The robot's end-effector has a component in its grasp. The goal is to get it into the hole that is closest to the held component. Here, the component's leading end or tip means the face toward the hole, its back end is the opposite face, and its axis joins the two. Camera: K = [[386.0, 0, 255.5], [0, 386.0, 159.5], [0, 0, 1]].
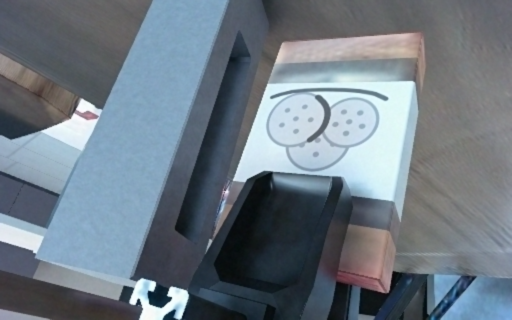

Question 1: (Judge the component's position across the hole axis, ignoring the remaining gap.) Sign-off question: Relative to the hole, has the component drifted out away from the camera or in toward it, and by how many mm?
Out away from the camera, 1.6 mm
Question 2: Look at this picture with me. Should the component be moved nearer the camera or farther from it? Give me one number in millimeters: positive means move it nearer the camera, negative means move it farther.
+1.6 mm
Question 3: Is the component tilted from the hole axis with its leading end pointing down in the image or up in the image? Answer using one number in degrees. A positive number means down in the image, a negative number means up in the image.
0
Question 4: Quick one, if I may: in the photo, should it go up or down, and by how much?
Up, 2.9 mm
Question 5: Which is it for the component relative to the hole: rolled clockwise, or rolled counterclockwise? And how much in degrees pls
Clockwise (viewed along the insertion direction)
1° clockwise
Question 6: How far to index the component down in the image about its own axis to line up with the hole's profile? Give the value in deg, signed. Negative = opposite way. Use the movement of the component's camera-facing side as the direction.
1
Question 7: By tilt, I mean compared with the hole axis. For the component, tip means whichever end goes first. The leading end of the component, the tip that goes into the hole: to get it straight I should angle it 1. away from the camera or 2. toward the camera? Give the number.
2
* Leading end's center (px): x=259, y=141
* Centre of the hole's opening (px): x=219, y=129
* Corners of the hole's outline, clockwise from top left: x=239, y=27, x=251, y=58, x=197, y=245, x=173, y=229
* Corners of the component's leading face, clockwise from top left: x=282, y=39, x=296, y=68, x=234, y=257, x=209, y=241
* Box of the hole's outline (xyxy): [173, 27, 251, 245]
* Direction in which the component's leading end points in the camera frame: [-0.87, -0.08, 0.49]
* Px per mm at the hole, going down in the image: 2.9
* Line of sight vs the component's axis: 61°
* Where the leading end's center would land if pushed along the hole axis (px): x=220, y=138
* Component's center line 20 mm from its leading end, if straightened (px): x=319, y=145
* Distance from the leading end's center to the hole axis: 3.3 mm
